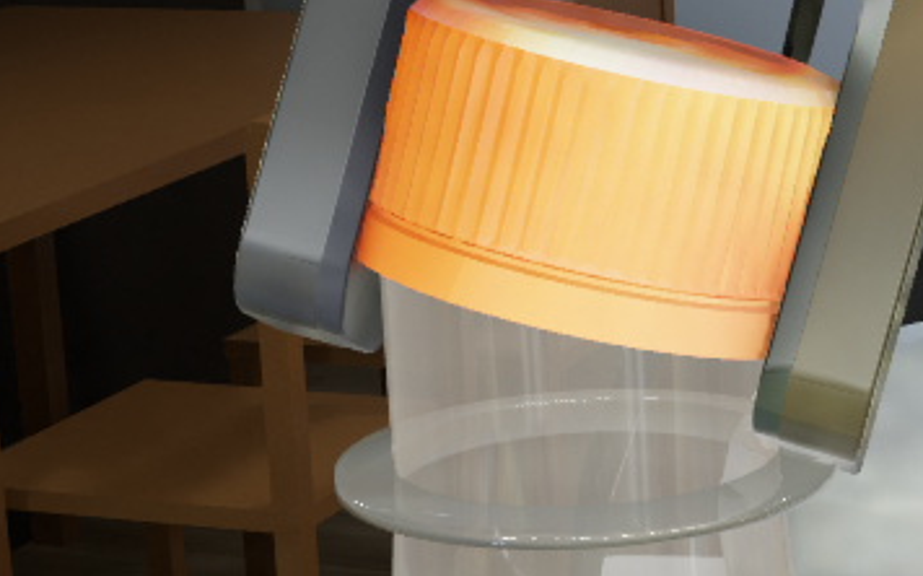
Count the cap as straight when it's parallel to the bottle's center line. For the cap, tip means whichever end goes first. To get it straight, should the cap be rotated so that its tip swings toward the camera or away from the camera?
Away from the camera

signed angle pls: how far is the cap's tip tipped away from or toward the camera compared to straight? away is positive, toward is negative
-4°

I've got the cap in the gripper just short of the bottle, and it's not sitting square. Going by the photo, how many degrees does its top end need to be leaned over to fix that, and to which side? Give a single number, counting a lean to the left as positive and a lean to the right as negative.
15°
